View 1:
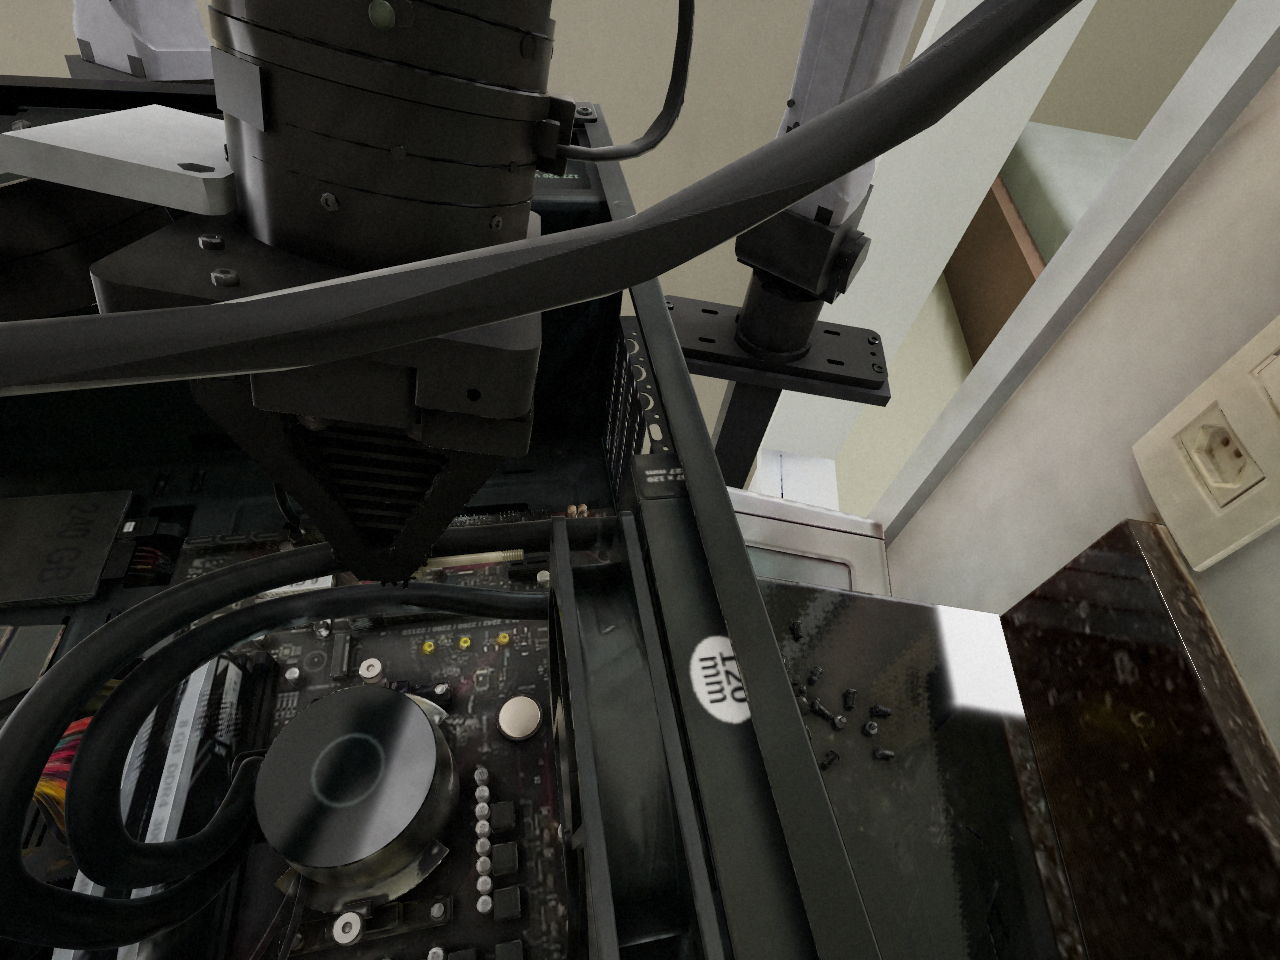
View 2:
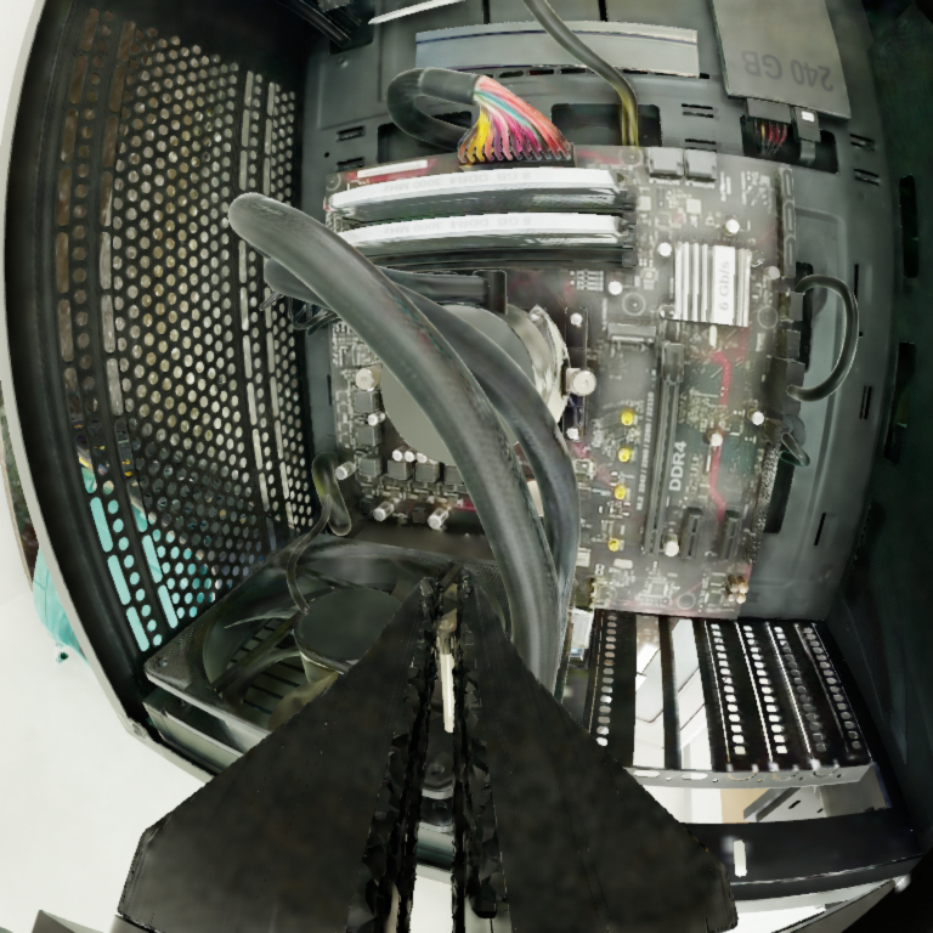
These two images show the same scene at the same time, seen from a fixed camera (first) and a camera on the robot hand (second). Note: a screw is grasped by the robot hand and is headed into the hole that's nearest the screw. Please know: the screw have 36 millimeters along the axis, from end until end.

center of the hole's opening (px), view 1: (552, 541)
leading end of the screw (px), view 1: (523, 554)
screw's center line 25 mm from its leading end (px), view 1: (441, 562)
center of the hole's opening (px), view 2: (436, 769)
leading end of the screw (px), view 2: (451, 728)
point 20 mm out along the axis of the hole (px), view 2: (431, 723)
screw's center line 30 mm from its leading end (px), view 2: (446, 645)
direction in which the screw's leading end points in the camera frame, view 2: [0.02, 0.95, 0.32]
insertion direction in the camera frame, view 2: [0.01, 0.95, 0.32]
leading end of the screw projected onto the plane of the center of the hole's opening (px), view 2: (452, 748)
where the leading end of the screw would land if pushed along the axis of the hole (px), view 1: (552, 551)
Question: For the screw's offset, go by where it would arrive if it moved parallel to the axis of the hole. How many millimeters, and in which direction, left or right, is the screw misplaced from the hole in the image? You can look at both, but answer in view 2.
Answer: 4.8 mm, right
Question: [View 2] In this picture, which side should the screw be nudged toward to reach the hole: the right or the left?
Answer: It should be nudged toward the left.
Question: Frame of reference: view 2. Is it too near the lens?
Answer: No
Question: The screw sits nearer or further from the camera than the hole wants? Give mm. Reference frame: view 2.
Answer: Further, 7.1 mm.
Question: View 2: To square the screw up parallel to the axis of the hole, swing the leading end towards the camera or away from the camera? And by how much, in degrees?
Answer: 0°
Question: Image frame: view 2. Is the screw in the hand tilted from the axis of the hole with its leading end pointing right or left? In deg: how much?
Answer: 0°
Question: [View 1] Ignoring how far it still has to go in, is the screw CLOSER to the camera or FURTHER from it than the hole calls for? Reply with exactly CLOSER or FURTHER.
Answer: FURTHER
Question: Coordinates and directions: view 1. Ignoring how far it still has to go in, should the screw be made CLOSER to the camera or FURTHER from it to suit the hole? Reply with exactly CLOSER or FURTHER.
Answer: CLOSER
